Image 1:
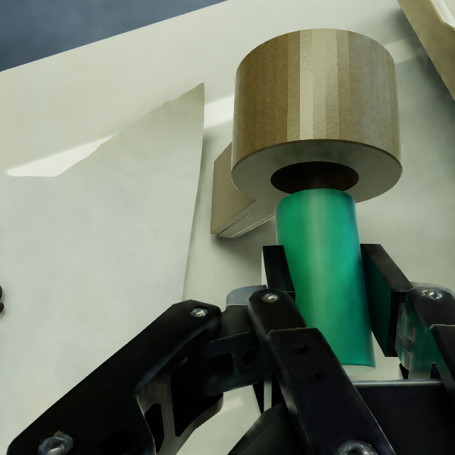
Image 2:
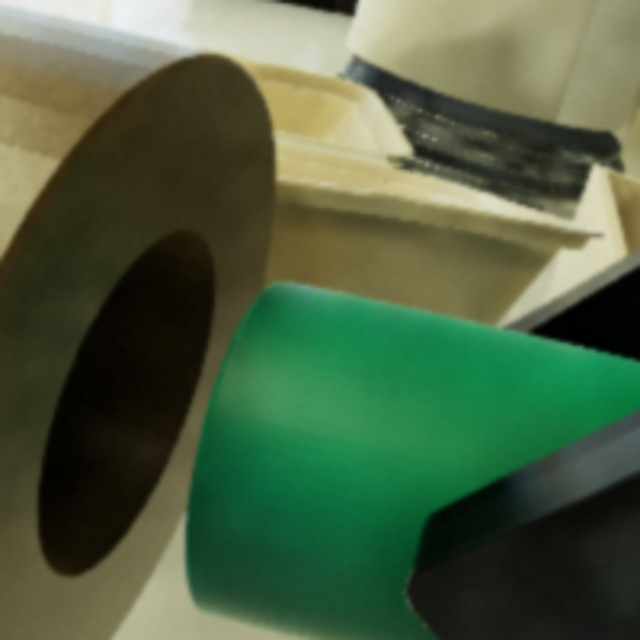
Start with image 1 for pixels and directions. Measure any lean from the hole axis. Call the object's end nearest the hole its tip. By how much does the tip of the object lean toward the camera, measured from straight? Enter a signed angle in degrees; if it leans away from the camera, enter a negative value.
-6.0°
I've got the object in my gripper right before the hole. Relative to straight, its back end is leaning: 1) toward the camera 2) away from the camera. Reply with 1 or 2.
1
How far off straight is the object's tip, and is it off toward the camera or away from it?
6.0°, away from the camera
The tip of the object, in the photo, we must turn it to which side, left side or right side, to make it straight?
right
